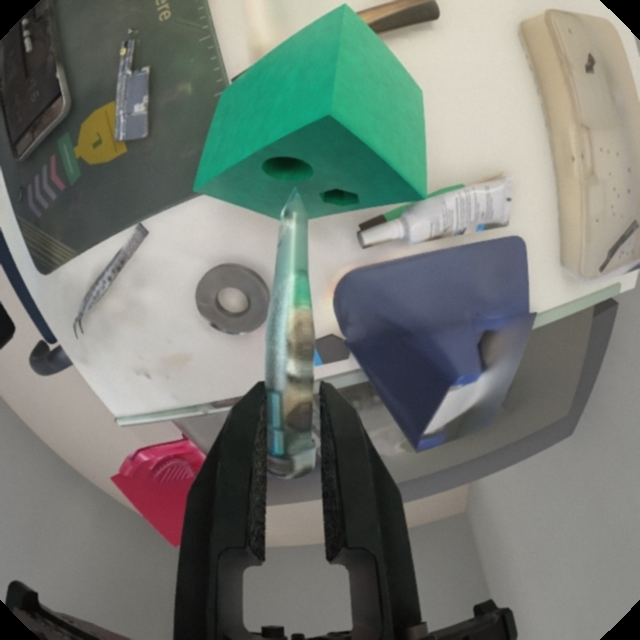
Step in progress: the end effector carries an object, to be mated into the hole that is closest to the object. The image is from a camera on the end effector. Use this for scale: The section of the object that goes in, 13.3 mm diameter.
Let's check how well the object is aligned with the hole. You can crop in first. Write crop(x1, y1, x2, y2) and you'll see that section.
crop(180, 80, 440, 340)
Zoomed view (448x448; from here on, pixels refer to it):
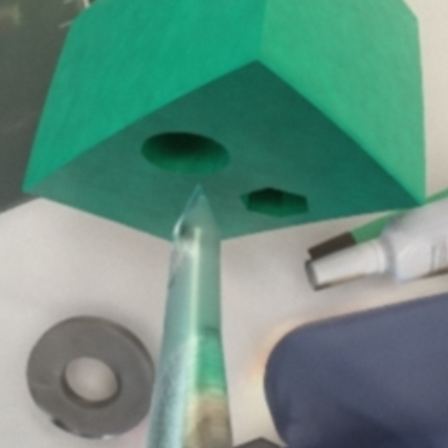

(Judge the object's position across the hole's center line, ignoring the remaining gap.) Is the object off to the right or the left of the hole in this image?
The right

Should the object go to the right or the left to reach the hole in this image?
The left

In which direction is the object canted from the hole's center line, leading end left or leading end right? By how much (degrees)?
4.7° left

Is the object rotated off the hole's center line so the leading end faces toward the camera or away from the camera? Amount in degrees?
5.9° toward

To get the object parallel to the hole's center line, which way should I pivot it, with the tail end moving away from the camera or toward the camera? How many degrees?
5.9° toward

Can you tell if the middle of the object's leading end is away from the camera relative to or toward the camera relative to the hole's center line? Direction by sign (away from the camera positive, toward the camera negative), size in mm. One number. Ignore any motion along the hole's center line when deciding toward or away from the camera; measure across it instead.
5

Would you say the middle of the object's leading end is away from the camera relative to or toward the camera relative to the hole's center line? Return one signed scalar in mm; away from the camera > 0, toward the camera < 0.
5

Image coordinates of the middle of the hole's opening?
(185, 154)

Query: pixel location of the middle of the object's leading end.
(199, 182)

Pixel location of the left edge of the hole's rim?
(140, 149)

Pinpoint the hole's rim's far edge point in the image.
(183, 173)

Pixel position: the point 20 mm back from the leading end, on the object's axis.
(193, 295)

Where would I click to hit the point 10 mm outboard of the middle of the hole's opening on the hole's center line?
(176, 208)

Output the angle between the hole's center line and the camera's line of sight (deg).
61.9

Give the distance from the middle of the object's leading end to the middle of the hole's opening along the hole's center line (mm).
2

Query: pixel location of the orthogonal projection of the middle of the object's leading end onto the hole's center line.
(183, 167)

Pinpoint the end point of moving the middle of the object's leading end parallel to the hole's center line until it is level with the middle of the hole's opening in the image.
(201, 170)

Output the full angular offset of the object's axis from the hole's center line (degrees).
7.6
